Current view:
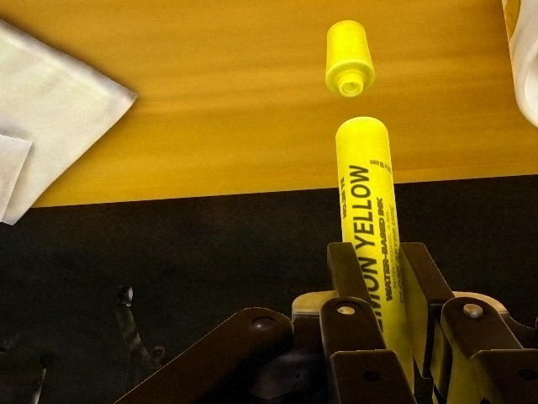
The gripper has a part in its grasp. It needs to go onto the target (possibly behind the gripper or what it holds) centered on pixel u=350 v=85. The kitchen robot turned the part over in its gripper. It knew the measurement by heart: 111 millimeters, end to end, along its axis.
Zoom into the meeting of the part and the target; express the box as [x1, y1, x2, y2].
[290, 60, 450, 220]
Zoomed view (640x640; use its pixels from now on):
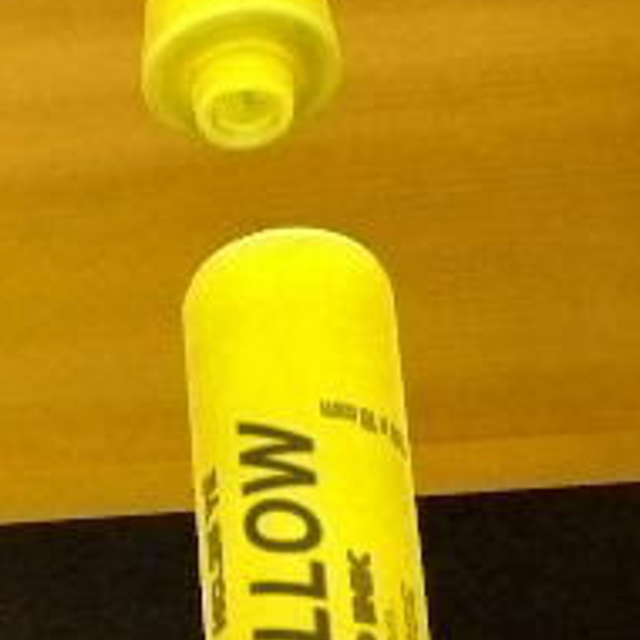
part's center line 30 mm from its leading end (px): [311, 573]
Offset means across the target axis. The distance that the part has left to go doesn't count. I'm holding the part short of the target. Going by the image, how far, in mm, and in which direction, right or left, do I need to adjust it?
2.0 mm, left
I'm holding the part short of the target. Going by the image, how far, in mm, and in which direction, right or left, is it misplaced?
2.0 mm, right
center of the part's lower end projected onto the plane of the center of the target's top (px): [268, 121]
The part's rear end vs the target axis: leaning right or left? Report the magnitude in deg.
left, 0.5 degrees
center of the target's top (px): [243, 104]
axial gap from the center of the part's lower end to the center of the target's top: 21.1 mm
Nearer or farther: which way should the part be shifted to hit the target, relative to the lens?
Nearer
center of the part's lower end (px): [285, 292]
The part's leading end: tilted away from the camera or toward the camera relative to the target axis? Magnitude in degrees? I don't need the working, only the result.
0.0 degrees
